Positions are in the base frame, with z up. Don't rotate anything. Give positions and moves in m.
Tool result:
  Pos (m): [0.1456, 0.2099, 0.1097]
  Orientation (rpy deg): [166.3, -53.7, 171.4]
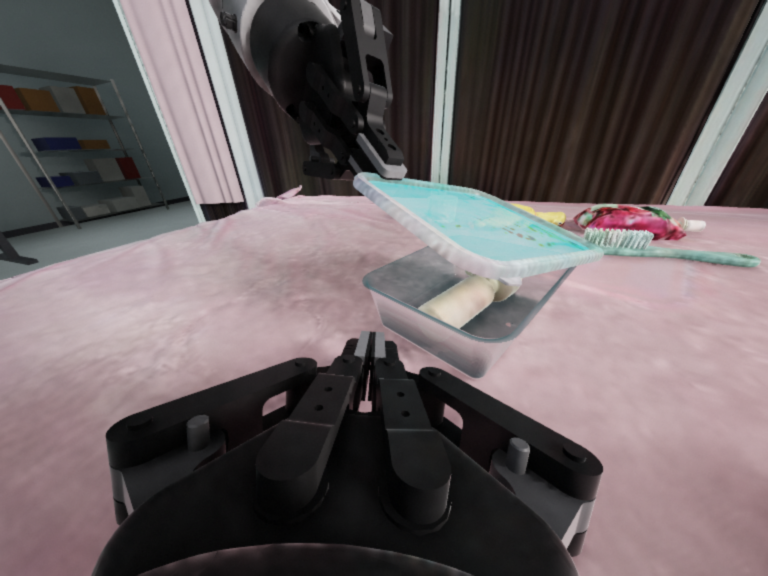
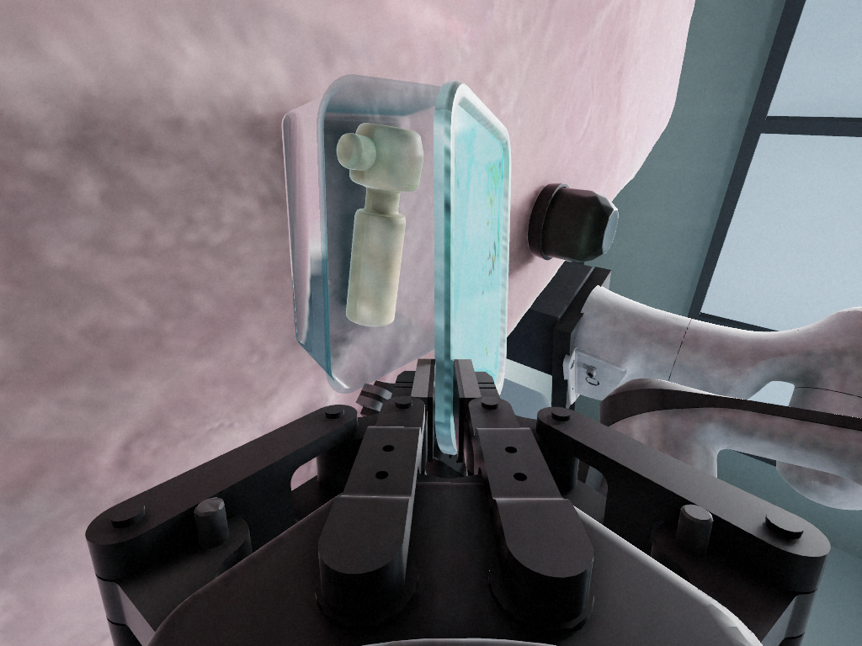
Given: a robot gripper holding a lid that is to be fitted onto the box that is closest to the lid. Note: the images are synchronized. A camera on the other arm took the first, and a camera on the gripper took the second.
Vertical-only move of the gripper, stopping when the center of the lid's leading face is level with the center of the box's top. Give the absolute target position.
[0.1456, 0.2099, 0.0702]
